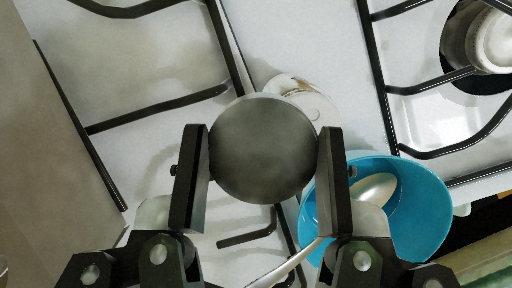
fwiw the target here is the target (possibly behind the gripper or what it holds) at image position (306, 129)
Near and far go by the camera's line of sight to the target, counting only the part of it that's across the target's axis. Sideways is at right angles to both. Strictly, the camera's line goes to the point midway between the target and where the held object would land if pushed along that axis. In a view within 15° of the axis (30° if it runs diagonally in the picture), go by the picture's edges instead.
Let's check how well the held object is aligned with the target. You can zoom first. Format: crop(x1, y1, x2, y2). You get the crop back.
crop(170, 0, 440, 270)
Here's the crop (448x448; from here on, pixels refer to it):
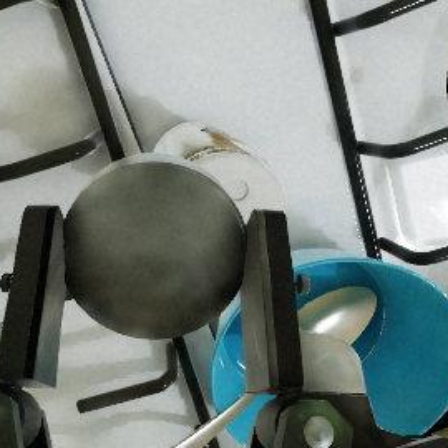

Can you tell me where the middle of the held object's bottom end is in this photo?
[153, 238]

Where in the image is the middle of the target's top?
[225, 215]

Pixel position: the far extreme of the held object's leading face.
[181, 309]

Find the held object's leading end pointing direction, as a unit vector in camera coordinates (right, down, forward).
[0.01, -0.33, 0.94]

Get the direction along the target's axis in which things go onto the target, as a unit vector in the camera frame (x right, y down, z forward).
[-0.01, -0.33, 0.94]

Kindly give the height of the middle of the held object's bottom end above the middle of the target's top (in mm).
25.4 mm

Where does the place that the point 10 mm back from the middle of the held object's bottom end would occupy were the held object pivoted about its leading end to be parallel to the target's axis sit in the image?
[154, 252]

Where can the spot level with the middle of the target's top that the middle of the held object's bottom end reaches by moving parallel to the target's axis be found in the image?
[150, 211]

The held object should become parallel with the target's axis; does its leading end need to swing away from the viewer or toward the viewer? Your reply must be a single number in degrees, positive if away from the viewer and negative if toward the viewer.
0

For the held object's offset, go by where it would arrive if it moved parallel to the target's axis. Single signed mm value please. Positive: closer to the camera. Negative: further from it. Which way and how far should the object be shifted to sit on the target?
-9.7
